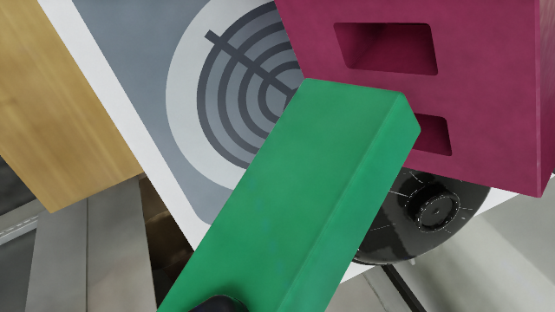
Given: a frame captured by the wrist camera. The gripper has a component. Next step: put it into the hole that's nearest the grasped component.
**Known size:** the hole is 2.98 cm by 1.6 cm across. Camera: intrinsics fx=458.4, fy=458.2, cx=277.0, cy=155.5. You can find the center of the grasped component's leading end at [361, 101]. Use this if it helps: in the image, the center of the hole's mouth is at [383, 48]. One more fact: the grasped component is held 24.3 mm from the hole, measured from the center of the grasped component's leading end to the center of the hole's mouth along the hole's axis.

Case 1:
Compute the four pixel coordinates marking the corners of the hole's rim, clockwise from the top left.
[332, 22], [429, 23], [438, 76], [346, 68]
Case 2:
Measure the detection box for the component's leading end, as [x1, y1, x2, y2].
[304, 74, 424, 129]
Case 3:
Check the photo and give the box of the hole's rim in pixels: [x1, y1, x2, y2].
[332, 22, 438, 76]
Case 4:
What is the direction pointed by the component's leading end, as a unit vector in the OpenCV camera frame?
[0.51, -0.82, 0.26]
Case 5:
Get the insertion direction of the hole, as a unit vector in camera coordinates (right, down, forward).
[0.58, -0.68, 0.45]
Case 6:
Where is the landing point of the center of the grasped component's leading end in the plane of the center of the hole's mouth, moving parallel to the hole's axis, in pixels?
[407, 43]
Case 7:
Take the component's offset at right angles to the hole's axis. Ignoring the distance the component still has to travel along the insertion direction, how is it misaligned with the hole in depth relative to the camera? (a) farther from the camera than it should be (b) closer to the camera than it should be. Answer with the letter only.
b
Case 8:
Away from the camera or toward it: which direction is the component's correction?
Away from the camera.
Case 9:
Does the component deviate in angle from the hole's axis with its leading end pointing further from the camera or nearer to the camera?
nearer
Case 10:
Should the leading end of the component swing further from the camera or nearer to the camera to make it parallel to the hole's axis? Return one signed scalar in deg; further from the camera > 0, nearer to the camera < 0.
12.2
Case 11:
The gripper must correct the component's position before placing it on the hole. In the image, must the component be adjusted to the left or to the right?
To the left
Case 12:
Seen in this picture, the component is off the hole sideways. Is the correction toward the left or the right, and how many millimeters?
Toward the left, 4 mm
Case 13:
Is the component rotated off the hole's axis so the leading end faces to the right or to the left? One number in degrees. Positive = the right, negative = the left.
-8.0
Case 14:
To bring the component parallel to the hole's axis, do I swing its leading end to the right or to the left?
right
